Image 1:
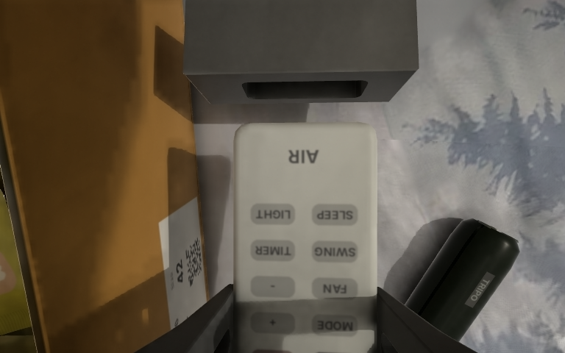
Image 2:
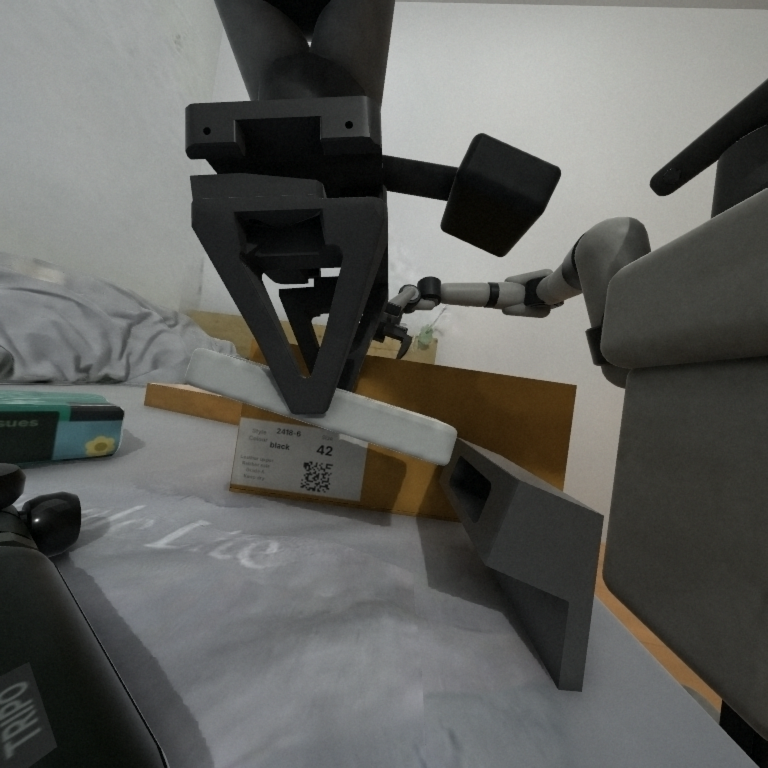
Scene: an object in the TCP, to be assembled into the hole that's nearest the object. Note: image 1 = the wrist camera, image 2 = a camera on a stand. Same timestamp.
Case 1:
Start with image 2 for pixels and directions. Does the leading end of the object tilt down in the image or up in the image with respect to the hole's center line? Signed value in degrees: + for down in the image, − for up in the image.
-5
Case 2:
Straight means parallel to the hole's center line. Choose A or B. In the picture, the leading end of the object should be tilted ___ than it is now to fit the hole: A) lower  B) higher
A
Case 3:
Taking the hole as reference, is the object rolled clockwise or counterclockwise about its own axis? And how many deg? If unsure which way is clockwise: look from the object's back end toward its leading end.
1° counterclockwise
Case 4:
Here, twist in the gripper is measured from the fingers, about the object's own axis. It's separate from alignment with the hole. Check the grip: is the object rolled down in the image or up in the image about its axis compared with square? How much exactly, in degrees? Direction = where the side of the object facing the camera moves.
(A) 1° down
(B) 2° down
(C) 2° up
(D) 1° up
C
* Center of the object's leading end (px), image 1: [303, 125]
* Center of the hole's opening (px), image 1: [303, 90]
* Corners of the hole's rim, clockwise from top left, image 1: [240, 82], [370, 80], [359, 97], [248, 99]
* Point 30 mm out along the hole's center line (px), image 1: [304, 164]
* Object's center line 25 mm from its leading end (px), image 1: [303, 197]
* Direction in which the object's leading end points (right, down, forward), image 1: [0.00, -1.00, 0.00]
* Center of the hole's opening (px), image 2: [466, 483]
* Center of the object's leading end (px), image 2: [443, 440]
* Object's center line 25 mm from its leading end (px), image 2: [396, 425]
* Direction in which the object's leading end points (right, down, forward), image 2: [0.95, 0.30, -0.02]
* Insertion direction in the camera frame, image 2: [0.92, 0.39, -0.02]
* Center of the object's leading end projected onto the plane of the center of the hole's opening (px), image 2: [478, 454]
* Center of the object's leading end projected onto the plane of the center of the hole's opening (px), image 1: [303, 74]
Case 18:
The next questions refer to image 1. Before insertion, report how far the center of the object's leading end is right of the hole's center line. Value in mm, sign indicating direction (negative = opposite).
0.0
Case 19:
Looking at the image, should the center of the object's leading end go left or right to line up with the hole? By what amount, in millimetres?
0.0 mm
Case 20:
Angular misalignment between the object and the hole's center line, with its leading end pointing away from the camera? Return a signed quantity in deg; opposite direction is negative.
-5
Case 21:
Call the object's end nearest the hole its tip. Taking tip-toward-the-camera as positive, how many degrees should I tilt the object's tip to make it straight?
-5 degrees
